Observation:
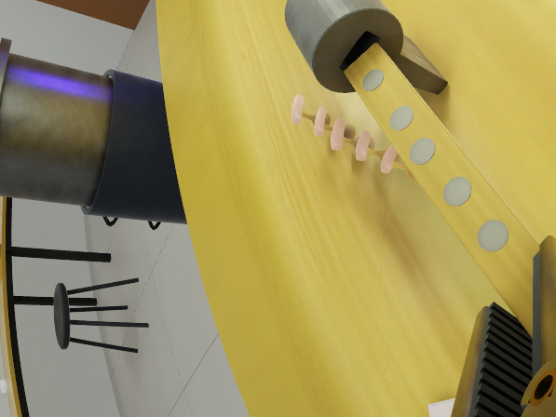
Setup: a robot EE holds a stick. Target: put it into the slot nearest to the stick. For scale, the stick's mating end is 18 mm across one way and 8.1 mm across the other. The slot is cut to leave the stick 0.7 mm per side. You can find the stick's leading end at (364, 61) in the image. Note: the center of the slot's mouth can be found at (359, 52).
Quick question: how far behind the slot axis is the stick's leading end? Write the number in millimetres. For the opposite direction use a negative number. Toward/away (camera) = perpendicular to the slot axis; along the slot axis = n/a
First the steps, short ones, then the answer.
Leading end at (364, 61), slot at (359, 52)
Gap along the axis ≈ 2.2 mm
Pushed straight in, it lands at (361, 58)
Its miss has a component of 5.7 px away from the viewer
Scale that way ≈ 1.77 px/mm
Offset = 5.7 / 1.77 = 3.2 mm
Answer: 3.2
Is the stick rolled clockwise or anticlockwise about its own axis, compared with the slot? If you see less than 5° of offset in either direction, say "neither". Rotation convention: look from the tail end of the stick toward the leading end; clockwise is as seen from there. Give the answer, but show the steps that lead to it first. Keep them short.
Across its leading end, its midline runs from (347, 76) to (380, 46)
Matched to the slot, that would run from (351, 78) to (376, 43)
So it's rolled about 16° clockwise
Answer: Clockwise
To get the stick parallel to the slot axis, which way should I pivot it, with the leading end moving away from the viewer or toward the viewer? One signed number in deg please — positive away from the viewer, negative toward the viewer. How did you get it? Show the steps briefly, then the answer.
If it were straight, the stick would be seen about 42° from end-on
It's seen about 40° from end-on
Its tail end leans 42 - 40 = 2° toward the viewer, so its leading end points away from the viewer
Answer: -2
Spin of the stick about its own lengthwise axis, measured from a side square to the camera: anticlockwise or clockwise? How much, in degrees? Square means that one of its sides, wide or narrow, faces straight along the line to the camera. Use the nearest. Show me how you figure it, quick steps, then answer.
Across its leading end, its midline runs from (347, 76) to (380, 46)
Square to the camera, that would run from (346, 74) to (381, 48)
So it's rolled about 8° anticlockwise
Answer: 8° anticlockwise
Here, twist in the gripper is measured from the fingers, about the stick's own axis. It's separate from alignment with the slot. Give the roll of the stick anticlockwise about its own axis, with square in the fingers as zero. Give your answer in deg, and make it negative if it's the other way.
-14
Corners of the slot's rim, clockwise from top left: (365, 30), (381, 37), (354, 74), (337, 68)
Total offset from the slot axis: 3.2 mm
